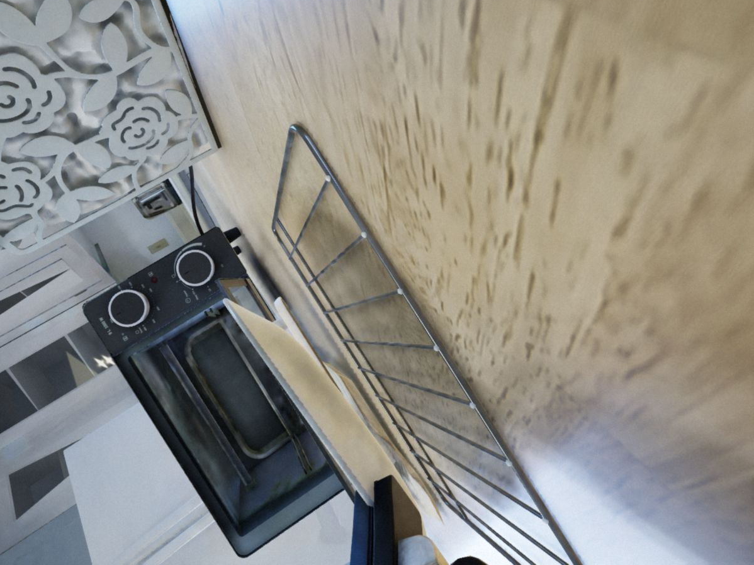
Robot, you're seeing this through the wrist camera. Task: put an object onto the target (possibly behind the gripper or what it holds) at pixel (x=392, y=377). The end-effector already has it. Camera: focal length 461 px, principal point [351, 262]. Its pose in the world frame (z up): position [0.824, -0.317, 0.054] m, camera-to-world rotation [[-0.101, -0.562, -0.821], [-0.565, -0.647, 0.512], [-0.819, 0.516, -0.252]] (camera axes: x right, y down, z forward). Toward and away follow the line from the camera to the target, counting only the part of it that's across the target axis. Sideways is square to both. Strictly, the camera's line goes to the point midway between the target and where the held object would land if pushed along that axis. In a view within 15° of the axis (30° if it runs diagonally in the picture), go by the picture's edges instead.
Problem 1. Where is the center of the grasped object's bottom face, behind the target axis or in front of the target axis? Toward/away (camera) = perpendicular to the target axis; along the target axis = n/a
in front

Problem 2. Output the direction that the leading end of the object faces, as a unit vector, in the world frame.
[0.03, 0.06, -1.00]

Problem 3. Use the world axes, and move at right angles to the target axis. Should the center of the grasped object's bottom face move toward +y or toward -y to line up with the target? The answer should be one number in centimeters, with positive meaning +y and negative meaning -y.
0.45

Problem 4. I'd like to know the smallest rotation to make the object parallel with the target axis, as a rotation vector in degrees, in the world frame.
[-3, 1, 0]

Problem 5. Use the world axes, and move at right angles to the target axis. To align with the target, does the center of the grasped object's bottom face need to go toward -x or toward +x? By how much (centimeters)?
-x, 0.82 cm

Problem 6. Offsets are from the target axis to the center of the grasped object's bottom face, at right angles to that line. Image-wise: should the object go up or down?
Up

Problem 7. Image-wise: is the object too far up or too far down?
Too far down

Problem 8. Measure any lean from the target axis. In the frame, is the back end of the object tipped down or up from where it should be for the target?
down

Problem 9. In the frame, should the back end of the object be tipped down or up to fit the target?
up

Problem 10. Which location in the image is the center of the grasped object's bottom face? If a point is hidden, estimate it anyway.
[348, 414]

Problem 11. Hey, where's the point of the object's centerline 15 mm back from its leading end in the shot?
[325, 433]

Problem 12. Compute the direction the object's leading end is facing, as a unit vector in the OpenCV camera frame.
[0.78, -0.57, 0.26]

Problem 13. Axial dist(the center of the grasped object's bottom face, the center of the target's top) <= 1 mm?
no

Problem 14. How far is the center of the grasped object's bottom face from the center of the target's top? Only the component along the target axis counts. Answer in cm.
3.15 cm

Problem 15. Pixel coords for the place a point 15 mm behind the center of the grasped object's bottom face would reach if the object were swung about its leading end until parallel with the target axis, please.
[324, 431]

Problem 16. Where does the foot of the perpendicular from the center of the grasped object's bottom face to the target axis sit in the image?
[345, 411]
